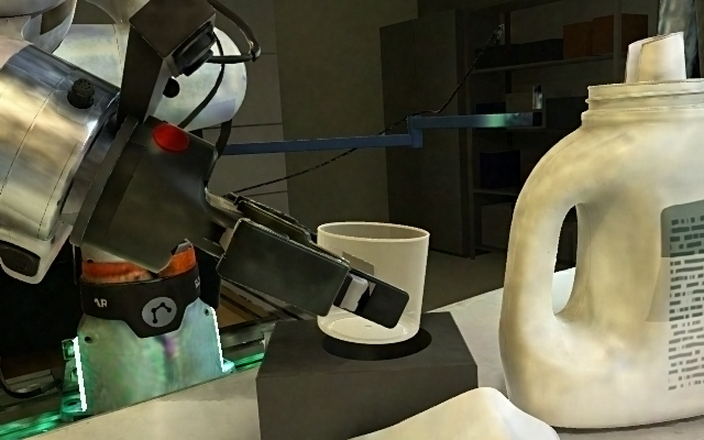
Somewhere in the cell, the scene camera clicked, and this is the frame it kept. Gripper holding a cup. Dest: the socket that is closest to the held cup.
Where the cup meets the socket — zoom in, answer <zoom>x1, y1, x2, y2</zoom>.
<zoom>230, 190, 430, 390</zoom>
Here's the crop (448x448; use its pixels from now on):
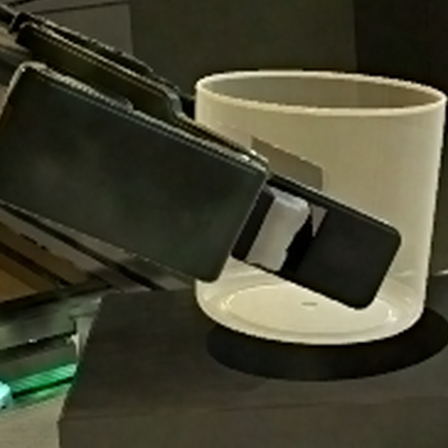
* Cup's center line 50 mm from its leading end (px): [319, 125]
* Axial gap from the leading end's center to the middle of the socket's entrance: 5.7 mm
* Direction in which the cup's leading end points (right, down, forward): [-0.05, 0.99, 0.13]
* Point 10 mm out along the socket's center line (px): [326, 297]
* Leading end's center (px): [308, 311]
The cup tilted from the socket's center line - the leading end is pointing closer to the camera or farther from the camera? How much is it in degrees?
Closer, 1.8°
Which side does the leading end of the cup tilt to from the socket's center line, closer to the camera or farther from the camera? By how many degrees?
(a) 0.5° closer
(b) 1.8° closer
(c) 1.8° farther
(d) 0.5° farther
b
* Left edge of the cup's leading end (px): [200, 305]
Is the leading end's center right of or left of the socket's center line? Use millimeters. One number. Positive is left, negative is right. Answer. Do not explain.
4.7
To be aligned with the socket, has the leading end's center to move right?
Yes
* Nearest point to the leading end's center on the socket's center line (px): [326, 313]
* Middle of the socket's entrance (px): [328, 334]
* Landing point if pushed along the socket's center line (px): [310, 332]
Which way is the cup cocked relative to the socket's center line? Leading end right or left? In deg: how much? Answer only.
Left, 6.2°
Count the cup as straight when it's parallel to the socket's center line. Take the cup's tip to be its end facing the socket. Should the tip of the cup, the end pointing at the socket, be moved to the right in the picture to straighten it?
Yes
